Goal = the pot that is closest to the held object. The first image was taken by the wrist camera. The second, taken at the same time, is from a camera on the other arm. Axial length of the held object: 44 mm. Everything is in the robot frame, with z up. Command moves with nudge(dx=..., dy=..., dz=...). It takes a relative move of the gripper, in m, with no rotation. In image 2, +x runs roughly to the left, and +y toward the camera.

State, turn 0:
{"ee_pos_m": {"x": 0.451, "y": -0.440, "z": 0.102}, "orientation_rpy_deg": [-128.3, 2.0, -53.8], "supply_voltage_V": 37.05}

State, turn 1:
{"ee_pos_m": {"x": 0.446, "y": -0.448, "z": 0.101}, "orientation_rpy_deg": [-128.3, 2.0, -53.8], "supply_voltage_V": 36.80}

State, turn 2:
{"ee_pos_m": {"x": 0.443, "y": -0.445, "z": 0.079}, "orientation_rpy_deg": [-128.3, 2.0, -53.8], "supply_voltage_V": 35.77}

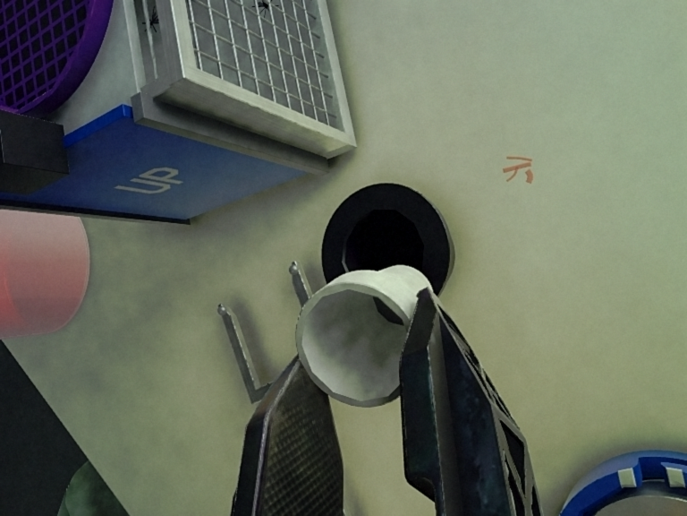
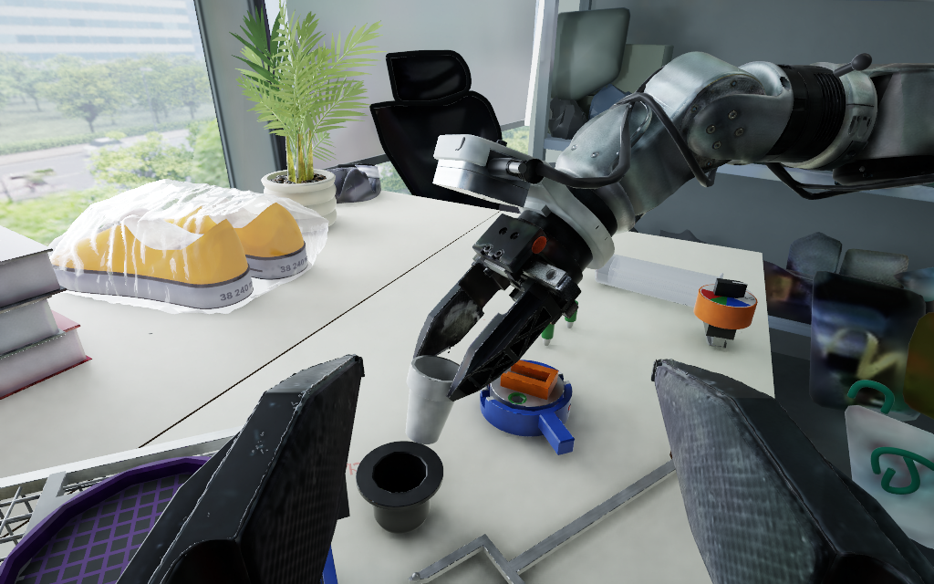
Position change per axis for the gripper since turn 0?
{"x": -0.008, "y": -0.005, "z": -0.023}
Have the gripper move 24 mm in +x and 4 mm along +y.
nudge(dx=0.024, dy=0.004, dz=0.000)
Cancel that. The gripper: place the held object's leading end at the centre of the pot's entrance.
nudge(dx=0.011, dy=0.016, dz=-0.013)
